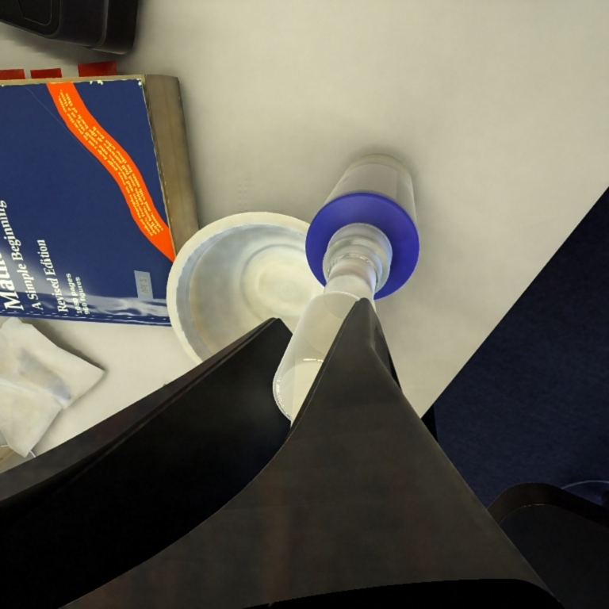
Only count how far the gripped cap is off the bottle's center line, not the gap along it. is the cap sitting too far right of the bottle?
no
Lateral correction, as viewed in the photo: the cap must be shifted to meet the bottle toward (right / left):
Right
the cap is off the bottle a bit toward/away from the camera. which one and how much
toward, 2 mm
